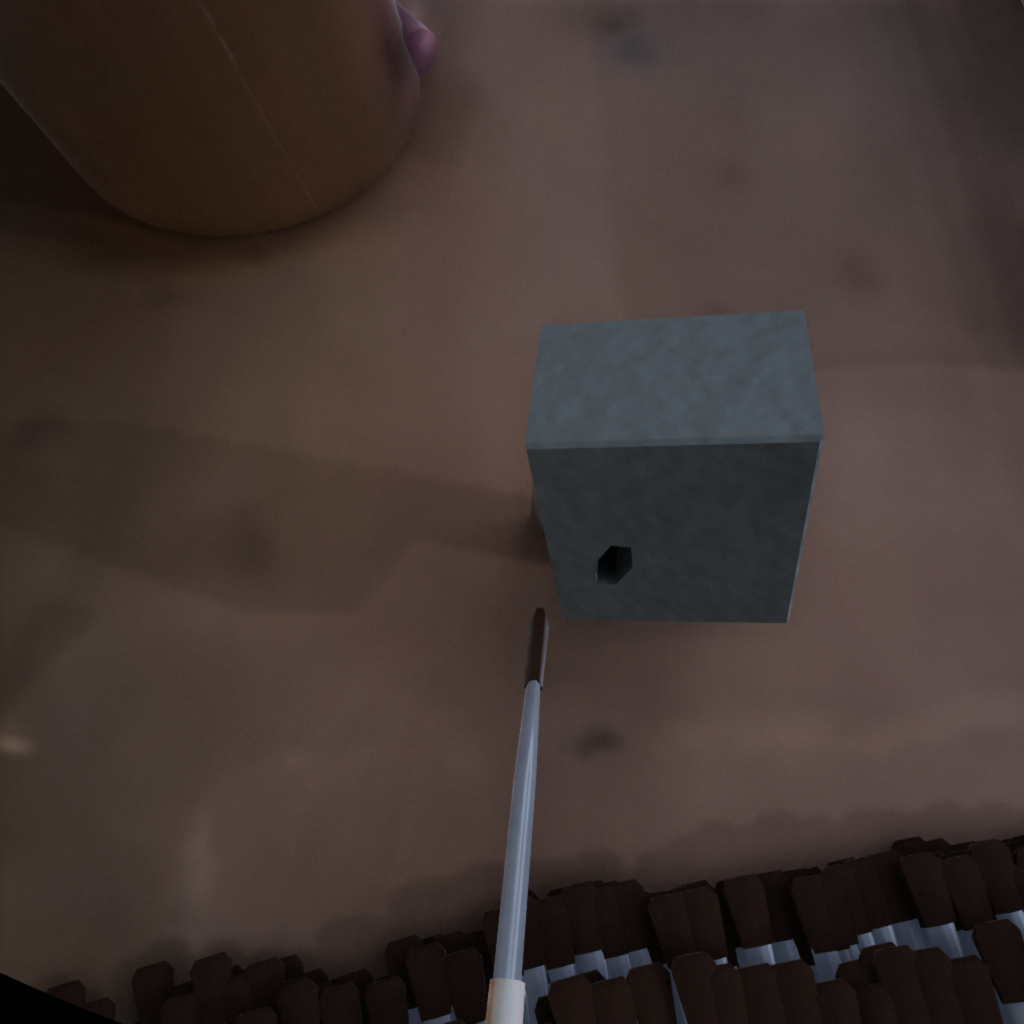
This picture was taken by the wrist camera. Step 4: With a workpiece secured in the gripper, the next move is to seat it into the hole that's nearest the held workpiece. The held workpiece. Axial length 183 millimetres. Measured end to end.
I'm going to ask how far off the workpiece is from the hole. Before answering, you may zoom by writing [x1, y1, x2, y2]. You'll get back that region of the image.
[350, 480, 800, 930]
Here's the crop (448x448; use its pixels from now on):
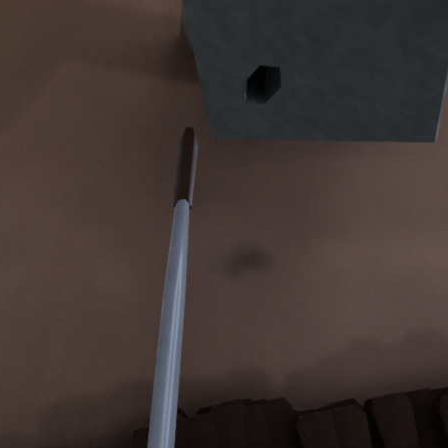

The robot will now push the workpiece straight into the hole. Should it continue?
Not yet. Move the workpiece 9.1 mm to the right. Then push it straight in.

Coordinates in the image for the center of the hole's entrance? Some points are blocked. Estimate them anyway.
(262, 85)

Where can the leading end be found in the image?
(188, 135)

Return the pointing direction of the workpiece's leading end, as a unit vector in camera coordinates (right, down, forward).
[0.10, -0.79, 0.60]

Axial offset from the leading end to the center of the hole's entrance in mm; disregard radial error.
9.0 mm

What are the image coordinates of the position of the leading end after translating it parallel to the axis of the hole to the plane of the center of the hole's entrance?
(195, 77)
